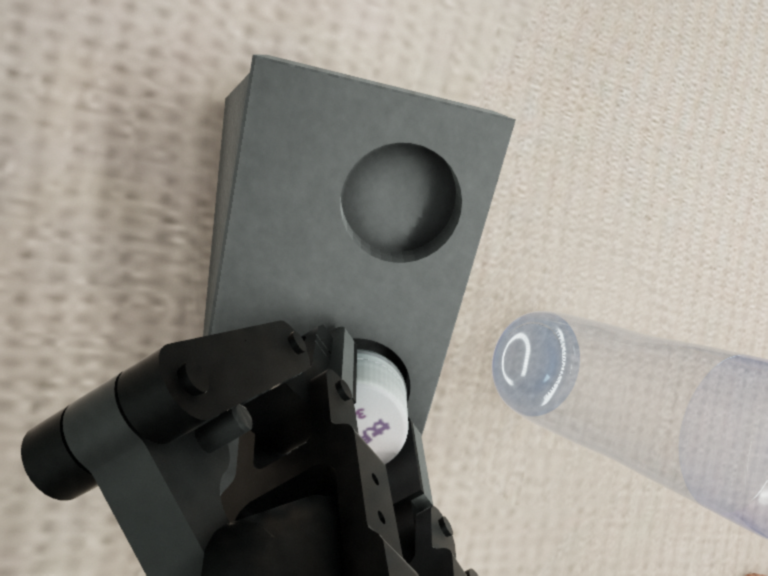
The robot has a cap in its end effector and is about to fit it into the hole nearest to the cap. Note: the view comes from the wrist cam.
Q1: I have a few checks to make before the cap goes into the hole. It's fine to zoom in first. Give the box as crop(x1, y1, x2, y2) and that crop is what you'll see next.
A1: crop(260, 320, 490, 550)
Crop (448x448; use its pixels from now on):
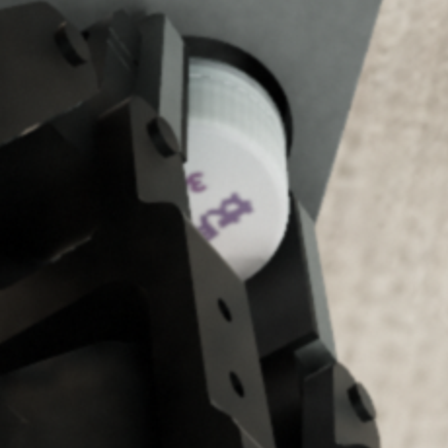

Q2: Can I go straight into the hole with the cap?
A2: Yes. It's lined up and straight, so push it straight in.

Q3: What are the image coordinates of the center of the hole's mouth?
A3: (185, 134)

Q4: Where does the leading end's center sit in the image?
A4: (186, 145)

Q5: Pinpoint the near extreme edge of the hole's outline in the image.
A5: (184, 35)

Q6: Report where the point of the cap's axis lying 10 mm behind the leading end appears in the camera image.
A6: (186, 178)

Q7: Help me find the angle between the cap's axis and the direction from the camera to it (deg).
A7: 30°

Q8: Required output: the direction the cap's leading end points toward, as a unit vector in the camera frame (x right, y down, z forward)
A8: [-0.04, -0.35, 0.94]

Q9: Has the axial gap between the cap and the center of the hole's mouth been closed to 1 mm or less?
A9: No

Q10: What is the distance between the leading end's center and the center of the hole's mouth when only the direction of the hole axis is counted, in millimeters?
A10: 3.1 mm

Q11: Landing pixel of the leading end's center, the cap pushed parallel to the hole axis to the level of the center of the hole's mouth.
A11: (186, 135)
